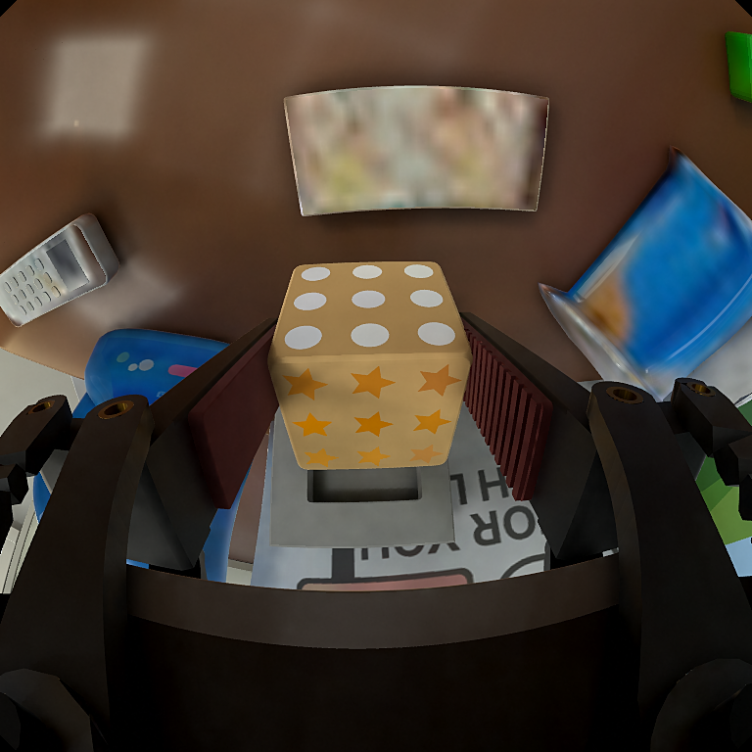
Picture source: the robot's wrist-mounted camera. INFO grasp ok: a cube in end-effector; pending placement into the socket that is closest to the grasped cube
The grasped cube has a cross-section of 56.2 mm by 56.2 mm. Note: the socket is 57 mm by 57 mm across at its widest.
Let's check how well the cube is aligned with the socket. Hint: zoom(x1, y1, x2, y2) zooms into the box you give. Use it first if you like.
zoom(200, 240, 520, 560)
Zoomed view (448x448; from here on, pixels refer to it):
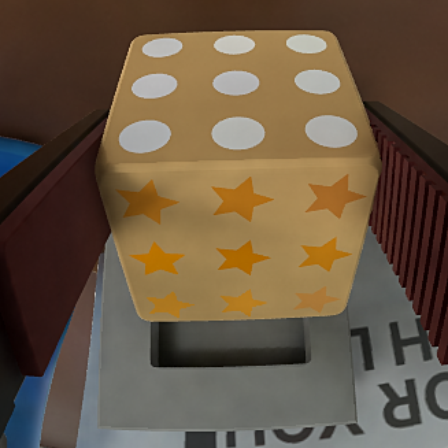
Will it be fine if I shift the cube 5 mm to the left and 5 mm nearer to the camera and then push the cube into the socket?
Not yet. Swing the cube's tail end 19° nearer to the camera, pivoting on its leading end. Then make that move, and guide it straight in.
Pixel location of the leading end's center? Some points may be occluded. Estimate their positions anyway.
(239, 242)
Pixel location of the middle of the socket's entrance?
(228, 289)
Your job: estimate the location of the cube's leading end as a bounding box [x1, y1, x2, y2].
[138, 176, 345, 323]
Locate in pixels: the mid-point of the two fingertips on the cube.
(238, 147)
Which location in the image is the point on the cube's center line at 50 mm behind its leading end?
(236, 105)
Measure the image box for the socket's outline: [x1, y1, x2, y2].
[149, 215, 311, 367]
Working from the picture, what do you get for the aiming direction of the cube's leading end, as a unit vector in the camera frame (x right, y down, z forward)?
[0.00, 0.71, 0.70]
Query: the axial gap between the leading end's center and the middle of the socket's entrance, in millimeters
35 mm
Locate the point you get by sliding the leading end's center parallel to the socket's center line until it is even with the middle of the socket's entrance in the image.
(240, 275)
